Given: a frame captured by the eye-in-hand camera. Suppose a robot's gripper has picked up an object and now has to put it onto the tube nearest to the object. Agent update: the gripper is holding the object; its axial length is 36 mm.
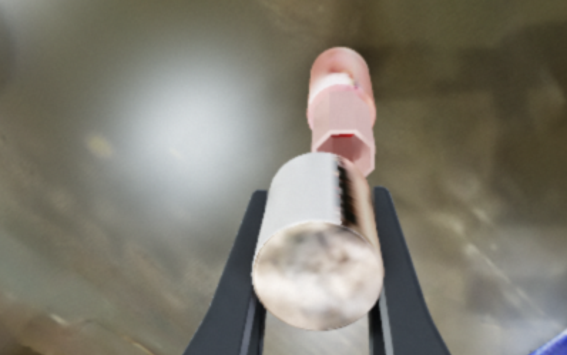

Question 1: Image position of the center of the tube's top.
[343, 158]
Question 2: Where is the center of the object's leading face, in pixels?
[319, 198]
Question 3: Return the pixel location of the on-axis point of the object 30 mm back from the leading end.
[318, 263]
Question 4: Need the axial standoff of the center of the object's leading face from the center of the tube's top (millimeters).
30.2 mm
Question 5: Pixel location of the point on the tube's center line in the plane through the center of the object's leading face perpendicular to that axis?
[345, 213]
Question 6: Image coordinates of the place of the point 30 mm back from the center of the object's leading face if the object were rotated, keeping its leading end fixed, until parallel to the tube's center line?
[316, 276]
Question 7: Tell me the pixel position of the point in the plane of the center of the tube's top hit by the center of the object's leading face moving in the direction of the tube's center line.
[321, 145]
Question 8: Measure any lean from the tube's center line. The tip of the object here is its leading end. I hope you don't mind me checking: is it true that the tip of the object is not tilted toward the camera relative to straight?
Yes
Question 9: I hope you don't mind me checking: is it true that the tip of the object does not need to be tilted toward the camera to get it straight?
No
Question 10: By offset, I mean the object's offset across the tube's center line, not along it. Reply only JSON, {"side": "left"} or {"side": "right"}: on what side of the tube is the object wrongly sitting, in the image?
{"side": "left"}
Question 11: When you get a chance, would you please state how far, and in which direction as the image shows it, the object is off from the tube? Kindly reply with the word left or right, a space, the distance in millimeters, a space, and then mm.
left 6.6 mm
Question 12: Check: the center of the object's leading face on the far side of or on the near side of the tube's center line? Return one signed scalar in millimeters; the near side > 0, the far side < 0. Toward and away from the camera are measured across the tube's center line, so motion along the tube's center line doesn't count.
4.6
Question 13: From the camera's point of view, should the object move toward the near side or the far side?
Toward the far side.
